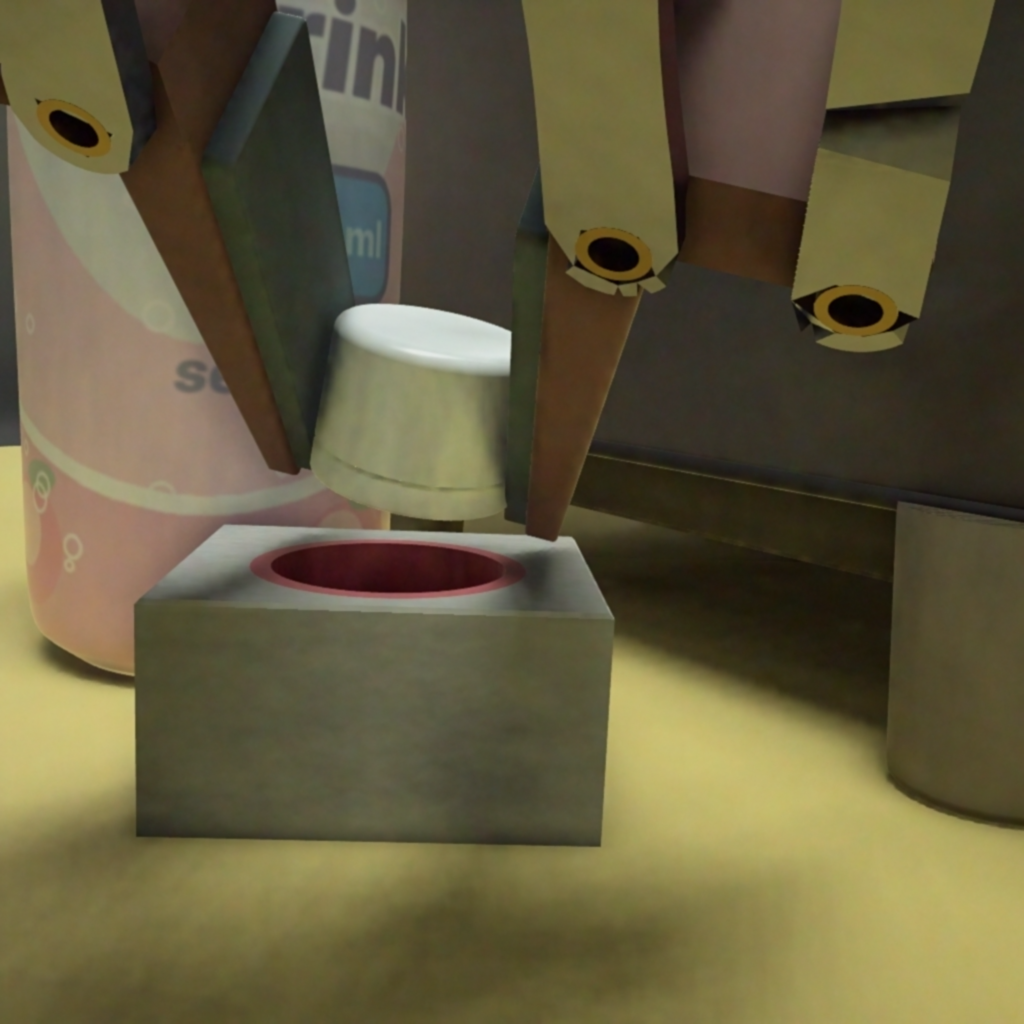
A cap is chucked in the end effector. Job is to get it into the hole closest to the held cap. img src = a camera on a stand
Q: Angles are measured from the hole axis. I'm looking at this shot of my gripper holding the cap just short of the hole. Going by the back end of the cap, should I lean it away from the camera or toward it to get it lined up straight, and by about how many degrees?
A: Away from the camera, 12°
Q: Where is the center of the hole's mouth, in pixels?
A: (389, 565)
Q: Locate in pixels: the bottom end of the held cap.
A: (411, 479)
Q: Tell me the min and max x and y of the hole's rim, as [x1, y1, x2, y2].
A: [270, 542, 505, 593]
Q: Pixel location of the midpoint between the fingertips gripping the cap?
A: (431, 430)
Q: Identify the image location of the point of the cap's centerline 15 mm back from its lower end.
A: (432, 369)
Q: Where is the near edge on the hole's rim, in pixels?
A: (387, 593)
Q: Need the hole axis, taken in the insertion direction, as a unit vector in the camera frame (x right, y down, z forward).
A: [-0.04, 0.99, 0.16]
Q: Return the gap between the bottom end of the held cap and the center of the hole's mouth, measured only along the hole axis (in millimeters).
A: 12
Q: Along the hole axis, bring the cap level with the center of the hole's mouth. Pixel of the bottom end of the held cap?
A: (409, 567)
